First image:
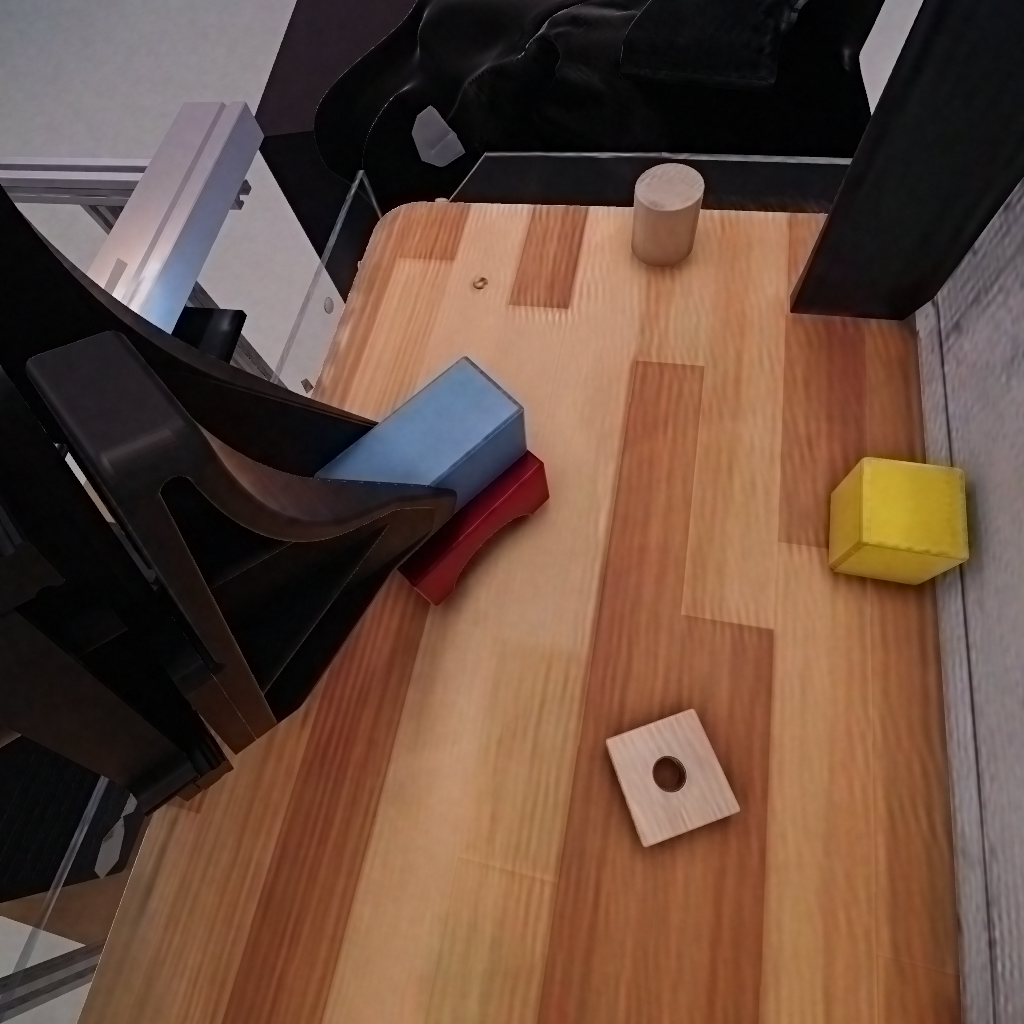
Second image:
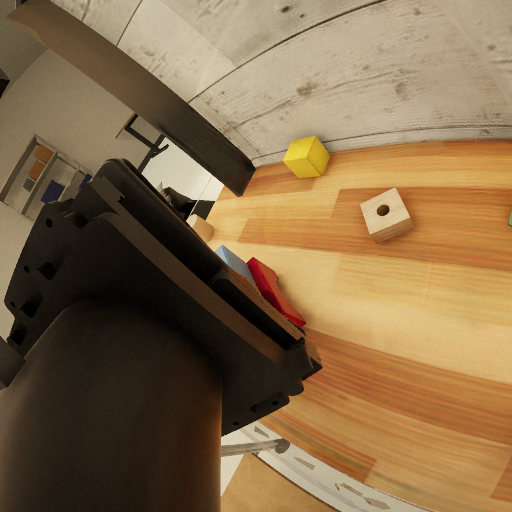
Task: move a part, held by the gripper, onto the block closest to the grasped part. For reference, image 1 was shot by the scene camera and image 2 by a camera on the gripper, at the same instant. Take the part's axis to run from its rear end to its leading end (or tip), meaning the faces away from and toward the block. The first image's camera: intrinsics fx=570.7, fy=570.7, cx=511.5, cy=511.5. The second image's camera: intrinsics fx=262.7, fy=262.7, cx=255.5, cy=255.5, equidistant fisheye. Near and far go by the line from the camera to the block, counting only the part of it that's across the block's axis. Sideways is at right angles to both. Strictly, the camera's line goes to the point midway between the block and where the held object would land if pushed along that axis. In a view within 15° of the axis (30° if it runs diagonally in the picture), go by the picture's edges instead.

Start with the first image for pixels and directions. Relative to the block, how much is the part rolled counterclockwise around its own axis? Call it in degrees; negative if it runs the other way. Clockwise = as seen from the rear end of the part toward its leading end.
-2

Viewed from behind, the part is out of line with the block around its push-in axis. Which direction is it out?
Clockwise

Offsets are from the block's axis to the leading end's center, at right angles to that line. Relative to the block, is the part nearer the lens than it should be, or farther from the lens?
Farther

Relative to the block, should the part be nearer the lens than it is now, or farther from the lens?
Nearer

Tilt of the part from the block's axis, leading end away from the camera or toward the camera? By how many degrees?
away, 3 degrees

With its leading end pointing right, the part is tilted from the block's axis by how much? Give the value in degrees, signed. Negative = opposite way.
-3

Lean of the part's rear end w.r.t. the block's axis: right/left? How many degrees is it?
right, 3 degrees
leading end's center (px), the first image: (436, 480)
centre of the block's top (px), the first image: (452, 495)
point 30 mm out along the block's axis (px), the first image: (428, 453)
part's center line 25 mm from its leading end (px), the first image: (421, 446)
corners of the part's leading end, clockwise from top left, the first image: (343, 510), (476, 401), (529, 450), (393, 568)
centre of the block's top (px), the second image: (252, 294)
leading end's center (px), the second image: (243, 300)
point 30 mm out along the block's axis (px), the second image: (221, 278)
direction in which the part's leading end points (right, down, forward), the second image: [0.60, 0.49, 0.63]
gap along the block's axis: 1.8 mm
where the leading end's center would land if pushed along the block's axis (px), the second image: (245, 301)
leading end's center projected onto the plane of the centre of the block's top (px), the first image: (438, 482)
